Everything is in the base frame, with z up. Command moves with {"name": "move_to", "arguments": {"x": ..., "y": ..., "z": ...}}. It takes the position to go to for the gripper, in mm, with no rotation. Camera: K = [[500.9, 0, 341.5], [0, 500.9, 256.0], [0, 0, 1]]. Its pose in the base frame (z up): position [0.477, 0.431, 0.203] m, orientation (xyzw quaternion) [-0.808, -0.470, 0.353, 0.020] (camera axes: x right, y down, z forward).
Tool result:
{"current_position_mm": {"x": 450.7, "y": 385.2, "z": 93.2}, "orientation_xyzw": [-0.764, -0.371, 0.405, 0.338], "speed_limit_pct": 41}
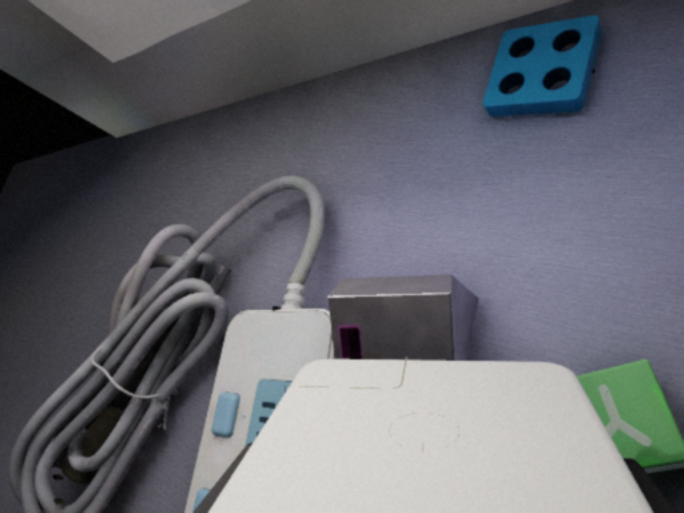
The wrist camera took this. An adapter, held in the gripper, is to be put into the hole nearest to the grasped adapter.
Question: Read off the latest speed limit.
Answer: 41%
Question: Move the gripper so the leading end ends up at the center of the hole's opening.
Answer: {"name": "move_to", "arguments": {"x": 432.5, "y": 375.7, "z": 82.5}}
